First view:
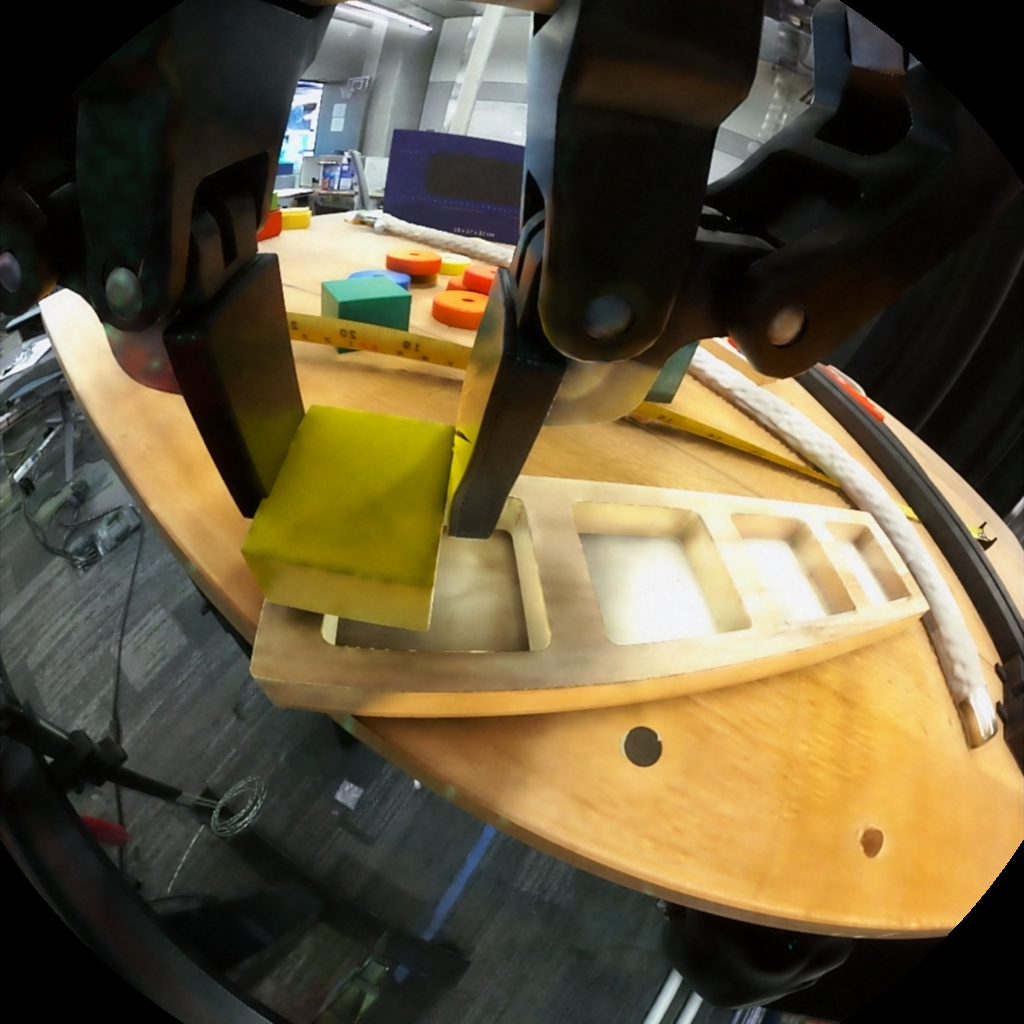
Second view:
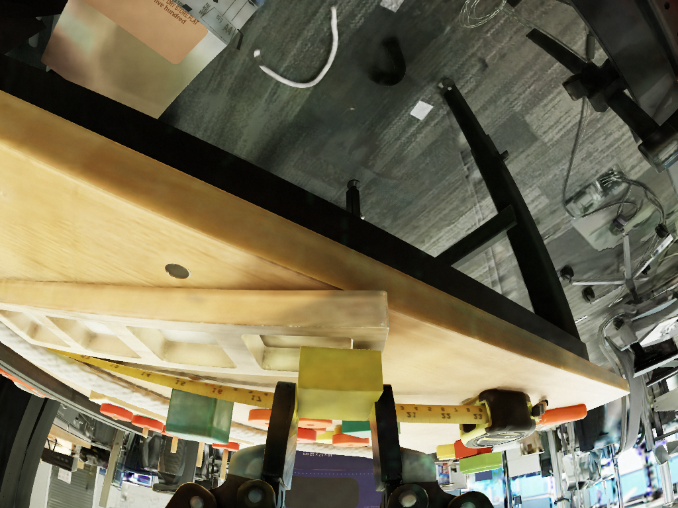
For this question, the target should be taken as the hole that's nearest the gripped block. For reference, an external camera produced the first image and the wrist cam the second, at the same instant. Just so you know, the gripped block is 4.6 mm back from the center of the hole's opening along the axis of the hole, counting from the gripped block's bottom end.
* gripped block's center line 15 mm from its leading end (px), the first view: [358, 483]
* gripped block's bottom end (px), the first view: [364, 537]
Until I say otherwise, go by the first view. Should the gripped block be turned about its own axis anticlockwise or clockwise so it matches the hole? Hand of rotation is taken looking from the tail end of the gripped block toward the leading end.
anticlockwise
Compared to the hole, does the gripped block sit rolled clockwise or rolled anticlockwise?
clockwise
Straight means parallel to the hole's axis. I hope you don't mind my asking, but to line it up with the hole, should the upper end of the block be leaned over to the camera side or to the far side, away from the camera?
Far side
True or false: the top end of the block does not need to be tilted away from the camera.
False
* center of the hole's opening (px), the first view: [437, 560]
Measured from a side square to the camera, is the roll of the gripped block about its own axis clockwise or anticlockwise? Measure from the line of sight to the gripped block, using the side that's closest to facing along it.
clockwise
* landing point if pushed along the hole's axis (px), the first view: [365, 553]
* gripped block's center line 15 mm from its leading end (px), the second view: [336, 404]
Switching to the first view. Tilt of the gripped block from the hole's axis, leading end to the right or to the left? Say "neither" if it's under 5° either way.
neither
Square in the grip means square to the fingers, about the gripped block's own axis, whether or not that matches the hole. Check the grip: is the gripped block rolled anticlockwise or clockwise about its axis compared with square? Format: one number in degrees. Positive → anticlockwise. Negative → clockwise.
-6
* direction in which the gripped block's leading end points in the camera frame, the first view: [-0.22, 0.60, 0.77]
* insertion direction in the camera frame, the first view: [-0.21, 0.69, 0.69]
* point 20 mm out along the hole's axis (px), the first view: [447, 482]
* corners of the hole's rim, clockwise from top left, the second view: [239, 333], [353, 335], [351, 372], [261, 370]
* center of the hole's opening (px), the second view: [301, 355]
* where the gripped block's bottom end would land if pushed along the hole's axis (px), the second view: [336, 357]
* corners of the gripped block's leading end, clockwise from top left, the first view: [319, 462], [450, 483], [428, 633], [266, 603]
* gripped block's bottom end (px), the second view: [336, 368]
